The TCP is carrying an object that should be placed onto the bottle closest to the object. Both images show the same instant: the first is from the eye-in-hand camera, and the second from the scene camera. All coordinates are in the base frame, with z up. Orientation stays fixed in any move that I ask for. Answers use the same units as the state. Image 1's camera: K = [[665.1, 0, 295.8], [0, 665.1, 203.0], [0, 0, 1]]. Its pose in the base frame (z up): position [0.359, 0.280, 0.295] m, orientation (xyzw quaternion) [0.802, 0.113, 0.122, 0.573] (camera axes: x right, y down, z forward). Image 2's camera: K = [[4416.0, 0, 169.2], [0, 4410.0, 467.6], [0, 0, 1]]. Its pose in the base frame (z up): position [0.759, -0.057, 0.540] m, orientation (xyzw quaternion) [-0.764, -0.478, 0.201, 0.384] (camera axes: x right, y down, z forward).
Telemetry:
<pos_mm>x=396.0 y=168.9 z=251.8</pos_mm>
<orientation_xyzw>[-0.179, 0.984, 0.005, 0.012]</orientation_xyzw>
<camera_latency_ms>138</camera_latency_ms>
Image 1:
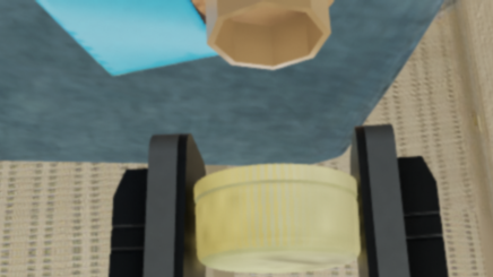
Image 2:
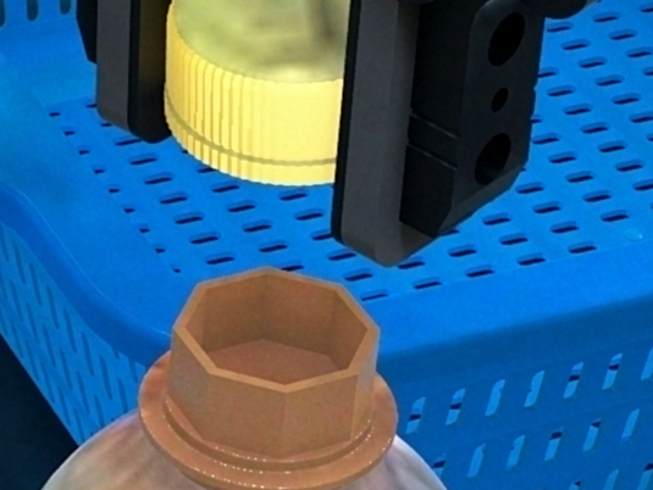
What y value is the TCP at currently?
168.9
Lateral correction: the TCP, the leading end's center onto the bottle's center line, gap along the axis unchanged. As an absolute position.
x=396.2 y=169.1 z=251.8
